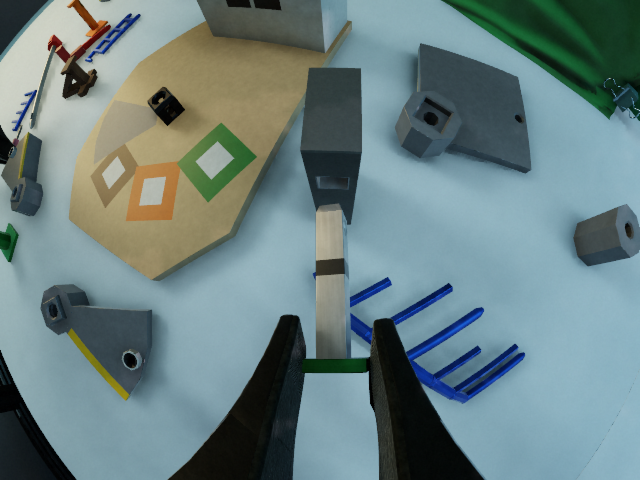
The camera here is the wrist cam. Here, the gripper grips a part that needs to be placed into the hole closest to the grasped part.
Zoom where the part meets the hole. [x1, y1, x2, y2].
[280, 170, 460, 350]
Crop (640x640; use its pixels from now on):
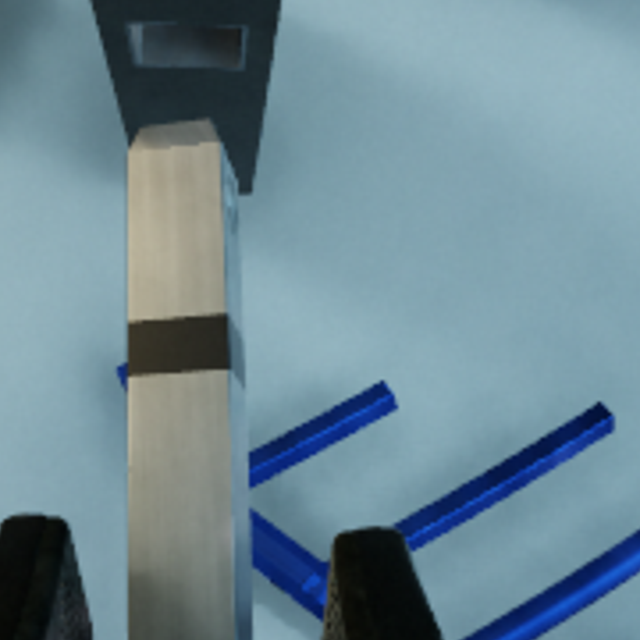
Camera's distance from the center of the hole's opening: 12.3 cm
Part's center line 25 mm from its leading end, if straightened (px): (171, 349)
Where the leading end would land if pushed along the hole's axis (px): (186, 54)

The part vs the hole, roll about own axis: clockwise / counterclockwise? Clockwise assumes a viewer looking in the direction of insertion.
Counterclockwise

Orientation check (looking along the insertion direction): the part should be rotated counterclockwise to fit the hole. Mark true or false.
False

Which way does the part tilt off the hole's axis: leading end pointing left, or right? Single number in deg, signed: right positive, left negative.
-4

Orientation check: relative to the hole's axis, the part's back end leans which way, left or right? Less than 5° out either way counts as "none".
none
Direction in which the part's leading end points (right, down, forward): [-0.01, -0.93, 0.37]

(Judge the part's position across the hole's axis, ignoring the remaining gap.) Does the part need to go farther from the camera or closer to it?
Closer to the camera, by 2 mm.

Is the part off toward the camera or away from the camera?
away from the camera
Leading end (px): (182, 137)
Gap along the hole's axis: 11 mm

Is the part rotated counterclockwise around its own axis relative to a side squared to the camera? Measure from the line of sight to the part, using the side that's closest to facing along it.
Yes
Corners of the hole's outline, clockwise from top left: (129, 23), (242, 27), (239, 68), (137, 64)
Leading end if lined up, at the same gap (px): (183, 131)
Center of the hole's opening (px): (187, 47)

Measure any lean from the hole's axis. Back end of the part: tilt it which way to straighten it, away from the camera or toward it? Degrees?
Away from the camera, 11°

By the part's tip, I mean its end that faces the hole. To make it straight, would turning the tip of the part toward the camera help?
Yes
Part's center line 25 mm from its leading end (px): (187, 341)
